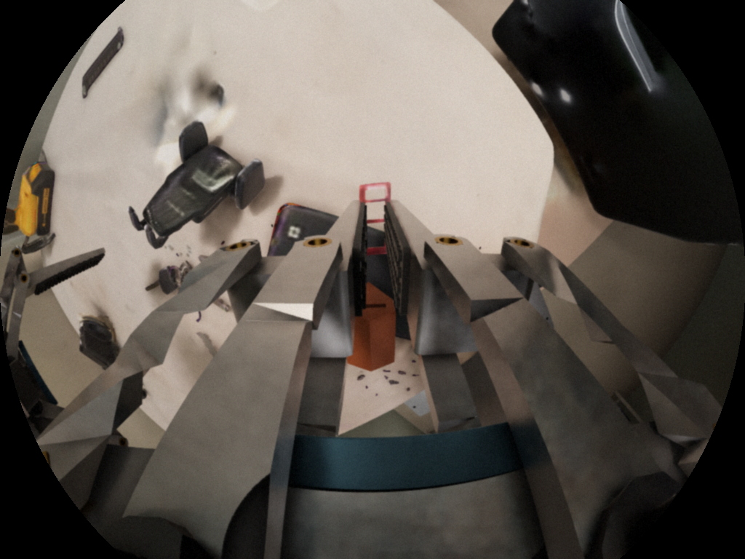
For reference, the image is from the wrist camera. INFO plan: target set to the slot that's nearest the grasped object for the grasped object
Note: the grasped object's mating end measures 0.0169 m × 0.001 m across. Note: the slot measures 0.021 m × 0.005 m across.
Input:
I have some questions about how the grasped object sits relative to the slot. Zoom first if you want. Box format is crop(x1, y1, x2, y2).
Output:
crop(290, 180, 490, 380)
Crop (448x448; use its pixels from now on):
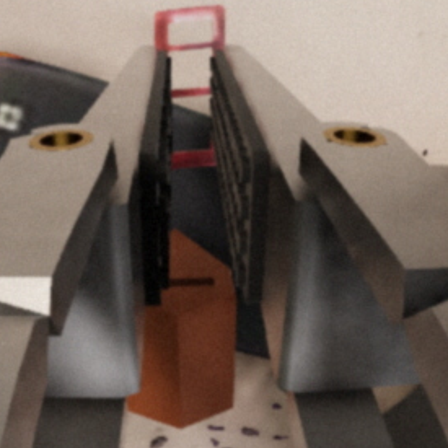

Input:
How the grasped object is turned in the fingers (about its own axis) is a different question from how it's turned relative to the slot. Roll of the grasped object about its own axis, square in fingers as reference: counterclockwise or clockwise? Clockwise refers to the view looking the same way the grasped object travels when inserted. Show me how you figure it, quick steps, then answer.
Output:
Across its leading end, its midline runs from (156,170) to (221,165)
Square in the fingers, that would run from (156,168) to (222,166)
So it's rolled about 7° counterclockwise
=> Counterclockwise

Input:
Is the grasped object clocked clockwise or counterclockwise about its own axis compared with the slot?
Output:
Counterclockwise

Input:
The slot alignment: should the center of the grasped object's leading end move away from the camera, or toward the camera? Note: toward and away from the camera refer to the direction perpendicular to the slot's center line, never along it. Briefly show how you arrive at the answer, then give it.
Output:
Leading end at (189,167), slot at (176,282)
Gap along the axis ≈ 34.0 mm
Pushed straight in, it lands at (191,291)
Its miss has a component of 9.6 px toward the camera
Scale that way ≈ 1.64 px/mm
Offset = 9.6 / 1.64 = 5.9 mm
=> Away

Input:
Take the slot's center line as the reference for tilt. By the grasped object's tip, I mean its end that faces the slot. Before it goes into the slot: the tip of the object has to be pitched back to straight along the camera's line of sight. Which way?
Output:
Toward the lens

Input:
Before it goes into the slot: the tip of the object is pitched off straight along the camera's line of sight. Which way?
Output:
Away from the lens
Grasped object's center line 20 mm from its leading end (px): (187,88)
